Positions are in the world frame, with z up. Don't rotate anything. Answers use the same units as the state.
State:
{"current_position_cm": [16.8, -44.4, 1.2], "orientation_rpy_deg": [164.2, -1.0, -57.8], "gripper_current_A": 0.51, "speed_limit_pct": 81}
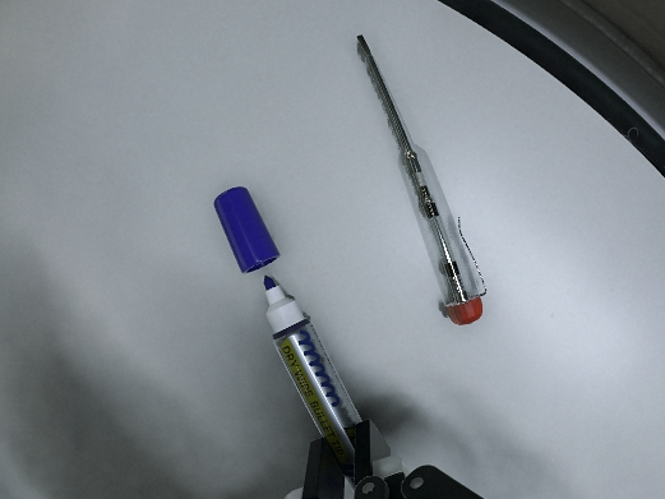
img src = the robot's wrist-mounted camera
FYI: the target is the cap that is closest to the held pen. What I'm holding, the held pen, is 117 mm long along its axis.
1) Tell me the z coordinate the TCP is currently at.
1.2
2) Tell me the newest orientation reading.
[164.2, -1.0, -57.8]
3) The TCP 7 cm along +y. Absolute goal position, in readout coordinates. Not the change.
[16.8, -37.4, 1.2]
